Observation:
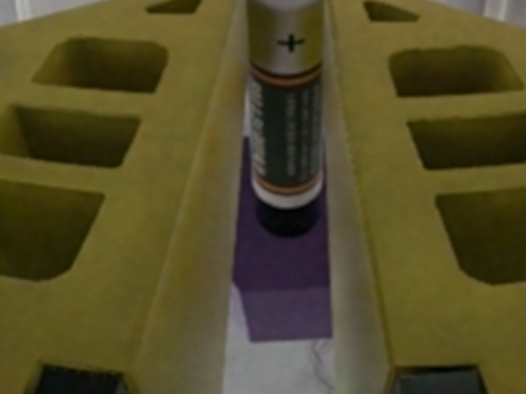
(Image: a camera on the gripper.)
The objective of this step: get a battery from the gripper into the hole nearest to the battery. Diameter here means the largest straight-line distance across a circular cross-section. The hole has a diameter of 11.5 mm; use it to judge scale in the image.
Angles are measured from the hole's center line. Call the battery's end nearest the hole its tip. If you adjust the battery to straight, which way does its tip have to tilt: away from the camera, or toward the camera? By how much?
Away from the camera, 11 degrees
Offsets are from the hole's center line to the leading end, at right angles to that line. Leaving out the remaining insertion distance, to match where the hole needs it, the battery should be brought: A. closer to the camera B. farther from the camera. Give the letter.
B
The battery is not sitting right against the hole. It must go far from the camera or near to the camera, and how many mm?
Far from the camera, by 3.4 mm.
